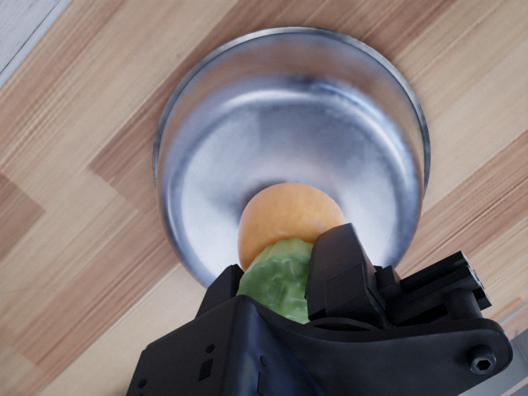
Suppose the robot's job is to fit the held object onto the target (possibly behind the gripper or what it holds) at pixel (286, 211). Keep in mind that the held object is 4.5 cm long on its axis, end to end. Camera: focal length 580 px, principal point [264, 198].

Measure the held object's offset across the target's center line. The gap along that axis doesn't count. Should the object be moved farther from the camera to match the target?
No

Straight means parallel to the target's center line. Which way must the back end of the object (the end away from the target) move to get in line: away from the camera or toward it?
Toward it

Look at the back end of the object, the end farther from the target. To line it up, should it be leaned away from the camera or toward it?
Toward it

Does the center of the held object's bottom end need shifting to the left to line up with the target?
yes

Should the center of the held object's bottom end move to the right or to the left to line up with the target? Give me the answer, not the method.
left

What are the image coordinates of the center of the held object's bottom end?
[292, 227]

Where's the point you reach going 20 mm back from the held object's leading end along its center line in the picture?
[292, 260]

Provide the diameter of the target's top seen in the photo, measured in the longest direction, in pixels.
241

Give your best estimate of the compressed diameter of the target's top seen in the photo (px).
222

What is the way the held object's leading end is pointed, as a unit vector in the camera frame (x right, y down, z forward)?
[0.05, -0.48, 0.88]

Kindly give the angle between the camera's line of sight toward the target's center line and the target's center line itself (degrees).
22.5

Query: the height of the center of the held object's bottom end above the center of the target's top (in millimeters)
3.8

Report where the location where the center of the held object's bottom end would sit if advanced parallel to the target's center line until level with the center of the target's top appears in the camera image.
[292, 223]
